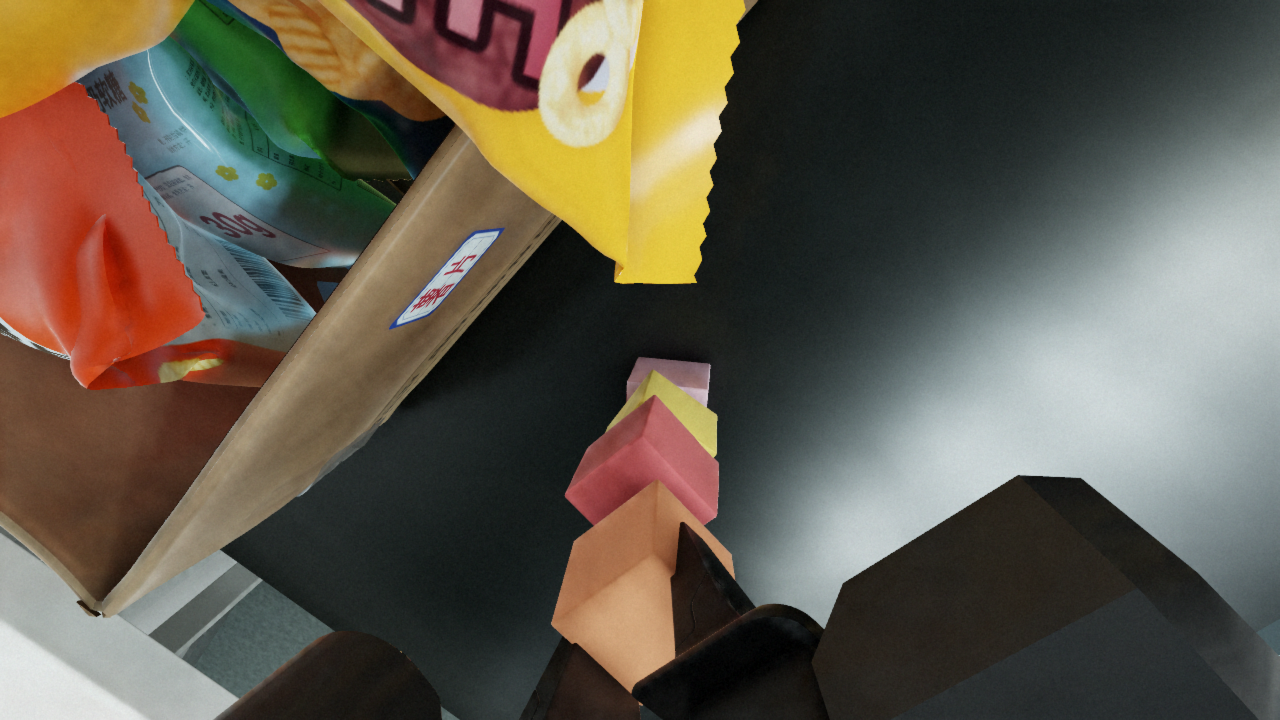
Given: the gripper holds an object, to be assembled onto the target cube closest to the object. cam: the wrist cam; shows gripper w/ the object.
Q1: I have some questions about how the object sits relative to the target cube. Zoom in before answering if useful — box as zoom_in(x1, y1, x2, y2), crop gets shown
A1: zoom_in(510, 400, 830, 720)
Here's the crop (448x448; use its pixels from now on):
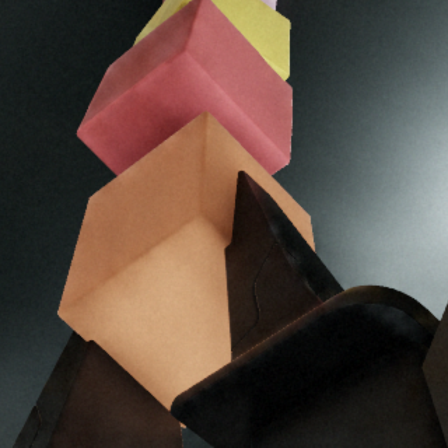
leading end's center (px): (199,206)

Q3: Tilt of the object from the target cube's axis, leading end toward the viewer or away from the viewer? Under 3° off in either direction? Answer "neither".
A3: neither
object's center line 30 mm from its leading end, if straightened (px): (179,306)
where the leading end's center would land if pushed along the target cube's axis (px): (203,182)
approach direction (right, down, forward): [0.14, -0.32, 0.94]
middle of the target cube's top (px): (181,149)
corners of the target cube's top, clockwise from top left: (72,134), (183,48), (293,164), (178,241)
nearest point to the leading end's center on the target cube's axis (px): (175,172)
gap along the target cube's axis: 9 mm

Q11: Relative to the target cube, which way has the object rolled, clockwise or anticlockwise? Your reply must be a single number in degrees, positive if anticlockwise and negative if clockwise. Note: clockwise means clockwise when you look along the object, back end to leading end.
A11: -1

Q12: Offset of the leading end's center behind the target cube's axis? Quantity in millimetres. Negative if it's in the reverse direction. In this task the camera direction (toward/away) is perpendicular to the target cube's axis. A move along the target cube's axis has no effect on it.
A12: +7

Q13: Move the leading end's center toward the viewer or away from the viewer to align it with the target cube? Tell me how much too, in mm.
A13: toward, 7 mm
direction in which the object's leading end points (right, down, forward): [0.06, -0.32, 0.95]
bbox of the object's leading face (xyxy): [87, 107, 311, 296]
